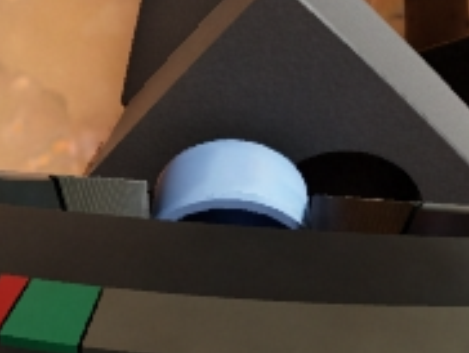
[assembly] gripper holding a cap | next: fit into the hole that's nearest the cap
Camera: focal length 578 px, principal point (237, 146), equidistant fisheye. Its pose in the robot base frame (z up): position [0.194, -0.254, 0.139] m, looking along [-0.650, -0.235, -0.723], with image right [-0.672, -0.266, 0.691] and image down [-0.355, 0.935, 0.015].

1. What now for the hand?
Tilt the cap's rear end 7 deg left, pivoting on its leading end. Move the cap 24.6 mm right and 4.6 mm to the far side. Then push it straight in.
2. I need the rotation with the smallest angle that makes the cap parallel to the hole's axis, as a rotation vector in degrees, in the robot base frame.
[-4, 5, -4]
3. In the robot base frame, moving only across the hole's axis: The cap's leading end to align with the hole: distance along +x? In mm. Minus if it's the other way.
-18.7
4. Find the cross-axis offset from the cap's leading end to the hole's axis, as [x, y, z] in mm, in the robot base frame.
[-18.7, -0.7, 16.7]
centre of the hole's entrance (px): (343, 217)
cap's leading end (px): (230, 196)
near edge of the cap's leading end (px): (232, 135)
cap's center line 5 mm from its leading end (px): (230, 212)
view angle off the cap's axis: 41 deg
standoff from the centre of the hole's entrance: 2.4 mm
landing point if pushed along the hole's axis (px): (232, 189)
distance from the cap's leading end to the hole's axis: 25.1 mm
